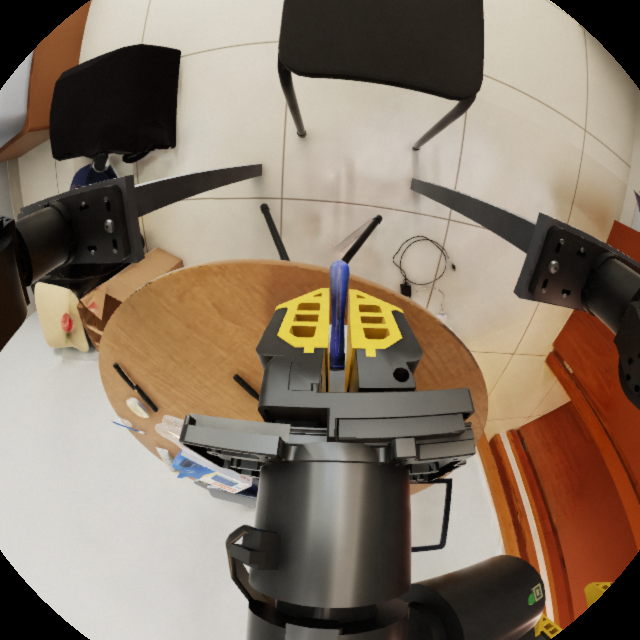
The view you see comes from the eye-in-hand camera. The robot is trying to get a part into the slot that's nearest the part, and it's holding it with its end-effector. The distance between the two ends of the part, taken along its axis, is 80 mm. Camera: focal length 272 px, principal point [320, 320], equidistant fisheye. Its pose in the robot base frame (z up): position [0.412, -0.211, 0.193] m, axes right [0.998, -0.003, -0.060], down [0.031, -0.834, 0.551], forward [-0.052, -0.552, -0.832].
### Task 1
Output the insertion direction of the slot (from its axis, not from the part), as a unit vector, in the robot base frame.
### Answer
[0.00, -1.00, 0.00]

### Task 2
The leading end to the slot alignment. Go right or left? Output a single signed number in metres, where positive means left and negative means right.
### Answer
0.0005

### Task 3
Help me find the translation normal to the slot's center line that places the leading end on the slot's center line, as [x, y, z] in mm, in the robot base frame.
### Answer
[-0.5, 0.0, 0.1]

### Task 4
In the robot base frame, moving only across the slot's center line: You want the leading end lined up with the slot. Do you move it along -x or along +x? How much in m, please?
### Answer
0.0005 m -x
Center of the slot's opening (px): [335, 368]
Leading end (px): [336, 368]
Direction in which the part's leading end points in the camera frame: [0.01, 0.81, 0.58]
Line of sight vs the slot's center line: 46.4°
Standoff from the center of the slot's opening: 0.0001 m
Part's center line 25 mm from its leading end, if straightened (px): [337, 340]
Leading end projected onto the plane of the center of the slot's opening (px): [336, 368]
